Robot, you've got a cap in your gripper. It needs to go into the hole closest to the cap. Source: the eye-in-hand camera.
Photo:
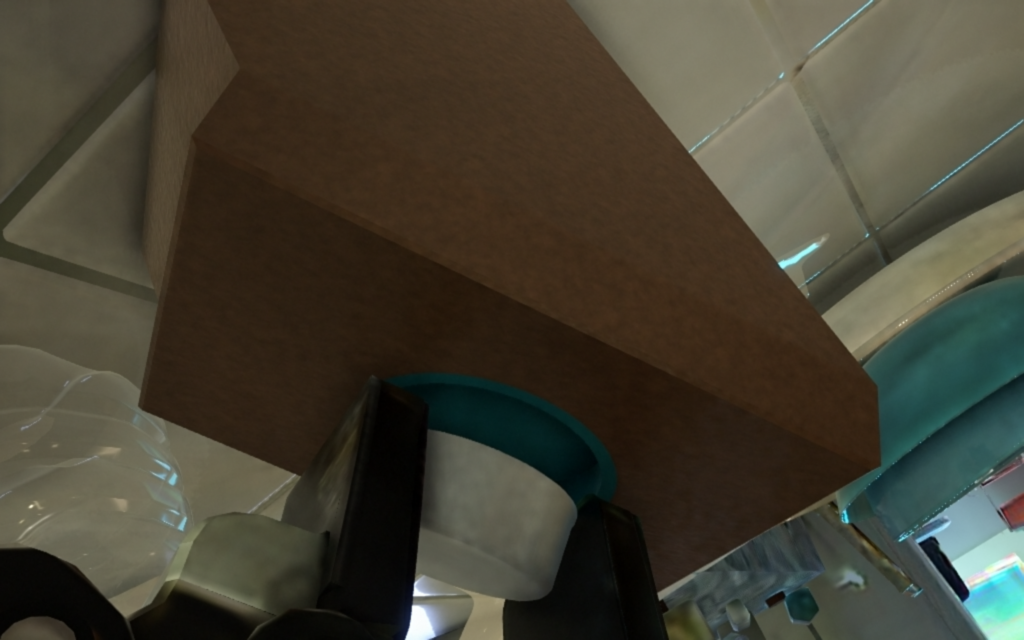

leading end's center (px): [471, 479]
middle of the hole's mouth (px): [479, 458]
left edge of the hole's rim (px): [361, 423]
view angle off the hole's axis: 60°
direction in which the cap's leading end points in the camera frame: [0.32, -0.82, 0.47]
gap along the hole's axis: 0.49 cm
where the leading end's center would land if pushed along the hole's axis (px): [481, 446]
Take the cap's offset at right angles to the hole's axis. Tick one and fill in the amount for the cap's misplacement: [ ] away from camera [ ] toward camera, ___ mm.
Toward camera, 3.0 mm
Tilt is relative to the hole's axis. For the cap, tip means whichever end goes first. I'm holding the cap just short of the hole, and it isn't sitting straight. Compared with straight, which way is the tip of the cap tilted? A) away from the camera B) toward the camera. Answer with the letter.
B
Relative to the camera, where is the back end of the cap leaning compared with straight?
Away from the camera
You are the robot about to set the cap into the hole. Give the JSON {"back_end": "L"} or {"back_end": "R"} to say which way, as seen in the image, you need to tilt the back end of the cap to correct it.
{"back_end": "R"}
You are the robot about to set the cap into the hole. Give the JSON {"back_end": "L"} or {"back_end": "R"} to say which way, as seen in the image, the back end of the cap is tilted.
{"back_end": "L"}
